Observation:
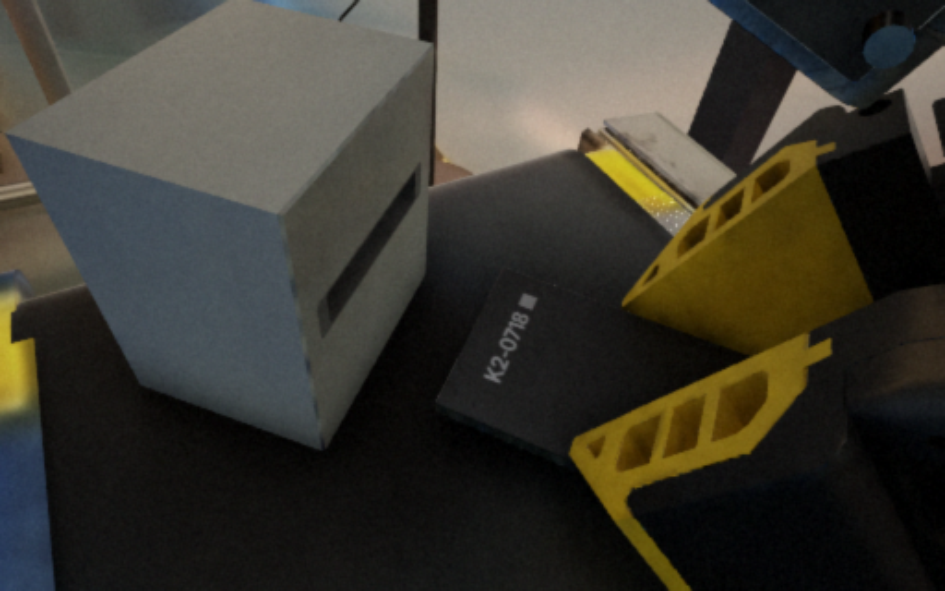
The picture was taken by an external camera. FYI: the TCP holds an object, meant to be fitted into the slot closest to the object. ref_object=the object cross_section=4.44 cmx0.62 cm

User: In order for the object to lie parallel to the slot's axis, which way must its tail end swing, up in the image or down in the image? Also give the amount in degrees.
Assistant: up, 4 degrees
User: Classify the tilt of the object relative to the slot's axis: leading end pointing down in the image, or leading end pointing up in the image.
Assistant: up
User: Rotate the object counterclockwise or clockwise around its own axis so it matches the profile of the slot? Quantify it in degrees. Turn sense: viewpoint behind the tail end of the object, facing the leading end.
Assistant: clockwise, 13 degrees
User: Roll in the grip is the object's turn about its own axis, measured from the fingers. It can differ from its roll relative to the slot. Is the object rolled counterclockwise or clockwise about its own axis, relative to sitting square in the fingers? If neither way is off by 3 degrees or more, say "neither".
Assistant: counterclockwise
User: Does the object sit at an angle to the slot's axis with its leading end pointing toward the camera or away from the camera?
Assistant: away
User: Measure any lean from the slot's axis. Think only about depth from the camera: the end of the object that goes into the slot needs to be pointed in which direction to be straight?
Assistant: Toward the camera
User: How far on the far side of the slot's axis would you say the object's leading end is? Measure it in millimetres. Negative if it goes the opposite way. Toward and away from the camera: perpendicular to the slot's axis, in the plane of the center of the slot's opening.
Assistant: 23
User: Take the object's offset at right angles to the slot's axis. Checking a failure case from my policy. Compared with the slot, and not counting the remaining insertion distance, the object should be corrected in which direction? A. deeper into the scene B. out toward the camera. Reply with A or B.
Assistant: B
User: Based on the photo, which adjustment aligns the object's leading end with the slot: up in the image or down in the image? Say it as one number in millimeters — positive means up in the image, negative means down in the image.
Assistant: 16
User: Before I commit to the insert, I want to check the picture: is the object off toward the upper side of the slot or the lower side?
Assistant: It's off toward the lower side in the picture.
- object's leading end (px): [471, 335]
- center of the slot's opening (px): [376, 241]
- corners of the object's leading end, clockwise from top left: [503, 265], [502, 277], [435, 412], [434, 403]
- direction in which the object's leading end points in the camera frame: [-0.91, -0.34, 0.22]
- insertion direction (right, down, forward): [-0.94, -0.29, 0.16]
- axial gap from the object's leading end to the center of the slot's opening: 25 mm
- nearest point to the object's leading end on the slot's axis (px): [475, 270]
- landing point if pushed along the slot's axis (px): [385, 308]
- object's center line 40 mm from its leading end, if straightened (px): [618, 381]
